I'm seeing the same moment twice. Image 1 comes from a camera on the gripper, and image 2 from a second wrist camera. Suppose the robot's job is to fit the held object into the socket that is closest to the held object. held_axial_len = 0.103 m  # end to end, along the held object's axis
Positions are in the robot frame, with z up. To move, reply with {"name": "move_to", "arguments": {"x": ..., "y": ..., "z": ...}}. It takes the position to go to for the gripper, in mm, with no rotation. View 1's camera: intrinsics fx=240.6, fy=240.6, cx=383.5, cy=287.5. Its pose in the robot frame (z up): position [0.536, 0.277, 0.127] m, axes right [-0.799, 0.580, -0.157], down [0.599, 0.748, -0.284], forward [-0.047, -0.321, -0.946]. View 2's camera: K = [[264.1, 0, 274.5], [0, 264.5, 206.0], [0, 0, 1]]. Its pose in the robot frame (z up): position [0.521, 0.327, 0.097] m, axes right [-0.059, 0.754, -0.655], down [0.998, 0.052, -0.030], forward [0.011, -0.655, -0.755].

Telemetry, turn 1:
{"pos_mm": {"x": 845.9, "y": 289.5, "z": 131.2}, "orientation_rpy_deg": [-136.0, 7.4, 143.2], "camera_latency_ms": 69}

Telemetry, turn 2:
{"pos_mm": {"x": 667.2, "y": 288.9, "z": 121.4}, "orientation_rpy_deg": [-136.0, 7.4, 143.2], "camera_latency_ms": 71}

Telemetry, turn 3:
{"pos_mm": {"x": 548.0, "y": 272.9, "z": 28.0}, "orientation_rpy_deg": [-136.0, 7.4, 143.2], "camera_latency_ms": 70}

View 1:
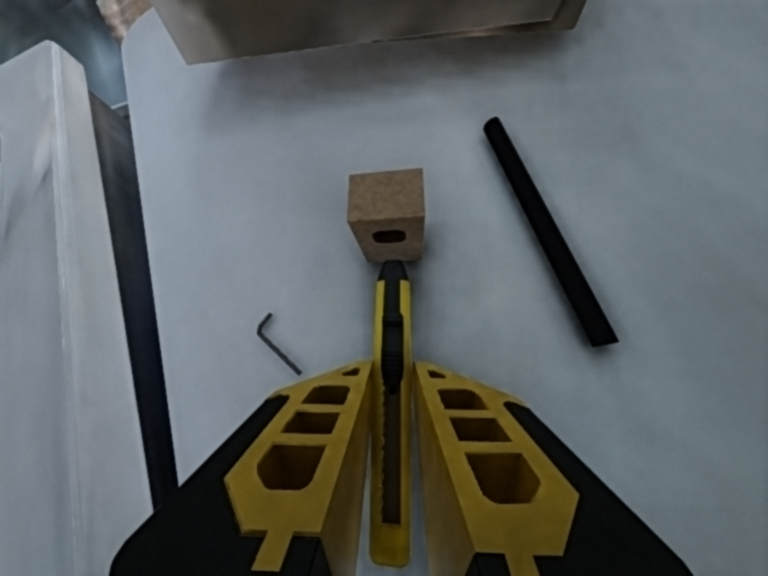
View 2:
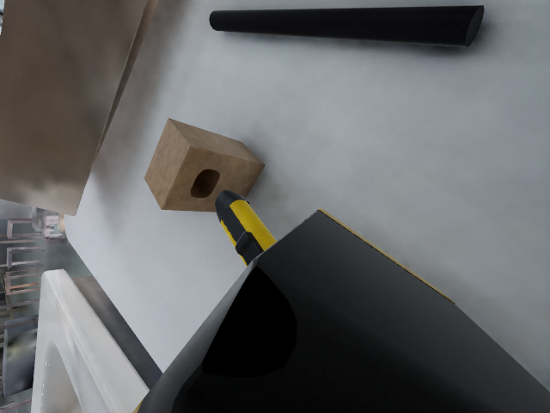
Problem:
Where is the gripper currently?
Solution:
{"x": 548.0, "y": 272.9, "z": 28.0}

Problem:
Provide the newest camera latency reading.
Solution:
70 ms
